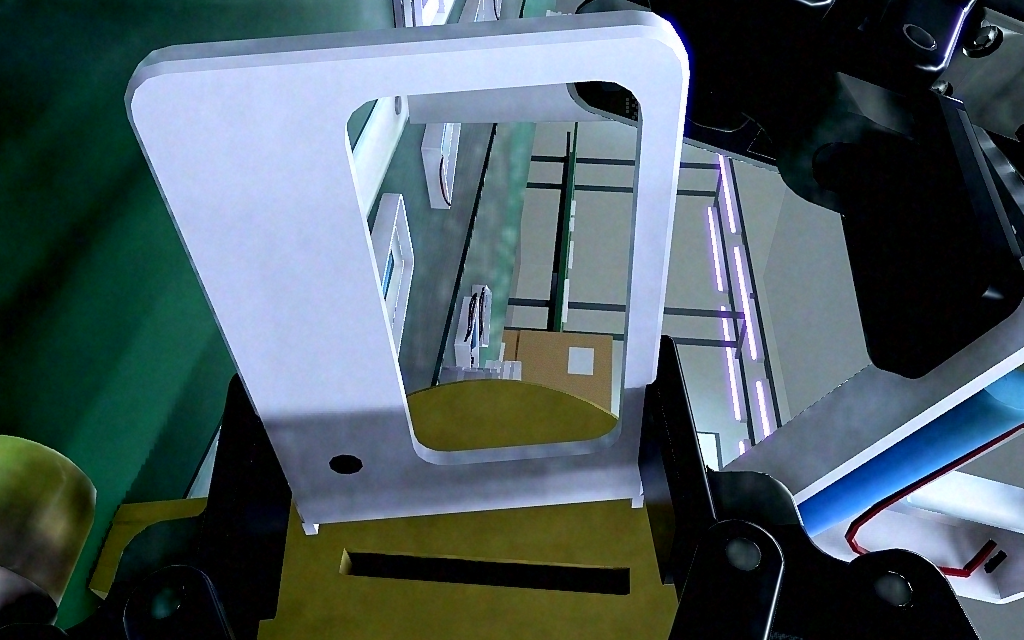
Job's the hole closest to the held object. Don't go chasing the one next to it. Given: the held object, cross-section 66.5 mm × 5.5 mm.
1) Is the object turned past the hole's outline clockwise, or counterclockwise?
counterclockwise

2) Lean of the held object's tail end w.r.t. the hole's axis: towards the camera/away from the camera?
Away

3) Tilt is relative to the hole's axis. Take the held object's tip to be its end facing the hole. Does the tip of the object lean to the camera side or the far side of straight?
It leans to the camera side, by 9°.
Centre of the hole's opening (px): (483, 571)
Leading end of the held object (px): (474, 510)
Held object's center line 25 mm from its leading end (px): (462, 432)
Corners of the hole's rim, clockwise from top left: (344, 547), (629, 567), (629, 595), (338, 574)
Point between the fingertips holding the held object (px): (457, 356)
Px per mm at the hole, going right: 4.3
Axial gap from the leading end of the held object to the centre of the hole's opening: 33.7 mm
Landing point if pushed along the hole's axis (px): (483, 570)
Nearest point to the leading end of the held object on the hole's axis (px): (474, 510)
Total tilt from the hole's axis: 9°
